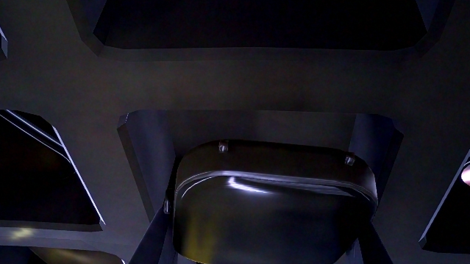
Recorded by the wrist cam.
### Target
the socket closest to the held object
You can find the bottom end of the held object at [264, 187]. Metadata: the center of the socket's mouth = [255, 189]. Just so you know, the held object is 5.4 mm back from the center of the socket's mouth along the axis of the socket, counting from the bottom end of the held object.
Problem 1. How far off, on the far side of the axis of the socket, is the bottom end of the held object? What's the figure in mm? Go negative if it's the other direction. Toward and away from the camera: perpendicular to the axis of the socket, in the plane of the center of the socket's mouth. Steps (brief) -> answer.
Leading end at [264, 187], socket at [255, 189]
Gap along the axis ≈ 5.4 mm
Pushed straight in, it lands at [265, 167]
Its miss has a component of 21.7 px closer to the camera
Scale that way ≈ 2.07 px/mm
Offset = 21.7 / 2.07 = 10.5 mm
So: -10.5

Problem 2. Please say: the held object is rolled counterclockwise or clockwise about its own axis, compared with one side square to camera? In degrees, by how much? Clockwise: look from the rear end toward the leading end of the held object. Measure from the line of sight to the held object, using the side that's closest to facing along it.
Clockwise, 9°

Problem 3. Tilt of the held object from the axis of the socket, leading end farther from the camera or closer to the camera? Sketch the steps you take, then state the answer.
If it were straight, the held object would be seen about 60° from end-on
It's seen about 63° from end-on
Its rear end leans 63 - 60 = 3° farther from the camera, so its leading end points closer to the camera
So: Closer

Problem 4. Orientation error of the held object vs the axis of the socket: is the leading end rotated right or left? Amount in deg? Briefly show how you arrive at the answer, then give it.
Leading end at [264, 187]
10 mm back along its center line: [264, 227]
If it were straight, that would be at [263, 226]
The difference has a component of 0.8 px right
At about 4.52 px/mm, that's 0.8 / 4.52 = 0.2 mm
Its rear end leans asin(0.2 / 10) = 1° that way, so its leading end points left
So: Left, 1°

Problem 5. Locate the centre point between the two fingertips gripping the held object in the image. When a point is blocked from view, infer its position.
[260, 221]

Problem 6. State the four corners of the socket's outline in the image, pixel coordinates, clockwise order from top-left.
[110, 108], [411, 114], [360, 247], [155, 236]

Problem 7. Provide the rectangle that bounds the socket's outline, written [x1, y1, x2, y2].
[110, 108, 411, 247]

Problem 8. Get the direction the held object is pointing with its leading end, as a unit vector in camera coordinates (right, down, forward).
[0.08, -0.85, 0.52]
